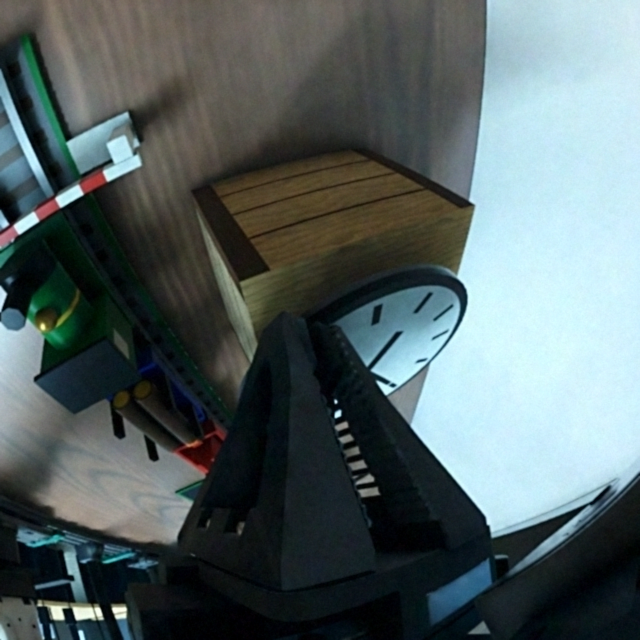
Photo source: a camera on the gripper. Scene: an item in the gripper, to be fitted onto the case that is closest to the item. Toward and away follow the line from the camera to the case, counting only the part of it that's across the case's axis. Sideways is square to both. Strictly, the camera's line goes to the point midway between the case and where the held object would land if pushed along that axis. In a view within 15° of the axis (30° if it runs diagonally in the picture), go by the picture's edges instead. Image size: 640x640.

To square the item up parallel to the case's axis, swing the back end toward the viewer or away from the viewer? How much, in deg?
5° toward
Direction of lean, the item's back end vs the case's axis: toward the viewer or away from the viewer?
Away
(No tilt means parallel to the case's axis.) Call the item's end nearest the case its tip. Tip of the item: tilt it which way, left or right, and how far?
6° to the left
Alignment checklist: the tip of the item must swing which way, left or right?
left
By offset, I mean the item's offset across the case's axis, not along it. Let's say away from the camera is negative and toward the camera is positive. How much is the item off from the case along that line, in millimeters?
+24 mm
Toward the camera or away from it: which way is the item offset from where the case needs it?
Toward
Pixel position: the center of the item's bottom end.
(359, 361)
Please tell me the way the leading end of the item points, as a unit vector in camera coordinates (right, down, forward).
[-0.44, -0.73, 0.53]
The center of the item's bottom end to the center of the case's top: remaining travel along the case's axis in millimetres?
23 mm
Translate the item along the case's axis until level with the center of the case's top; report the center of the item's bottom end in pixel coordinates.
(337, 333)
